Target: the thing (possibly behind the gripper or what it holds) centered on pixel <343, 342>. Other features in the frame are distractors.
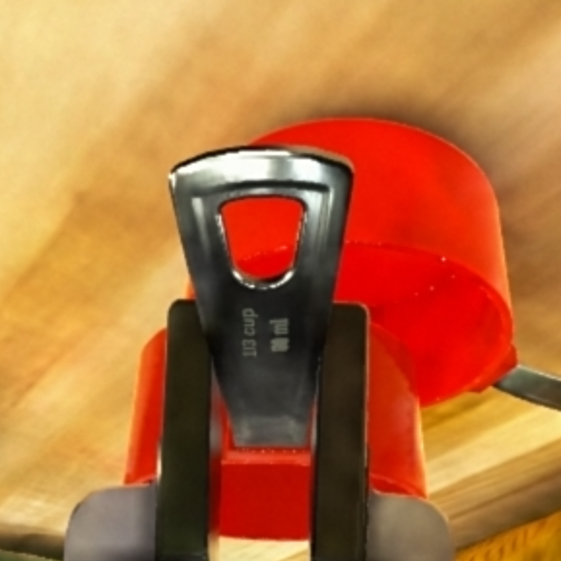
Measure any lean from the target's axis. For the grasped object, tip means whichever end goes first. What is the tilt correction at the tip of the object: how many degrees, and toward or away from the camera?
7° away from the camera
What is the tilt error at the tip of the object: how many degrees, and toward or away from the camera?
7° toward the camera
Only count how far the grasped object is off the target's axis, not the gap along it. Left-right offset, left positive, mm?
15 mm
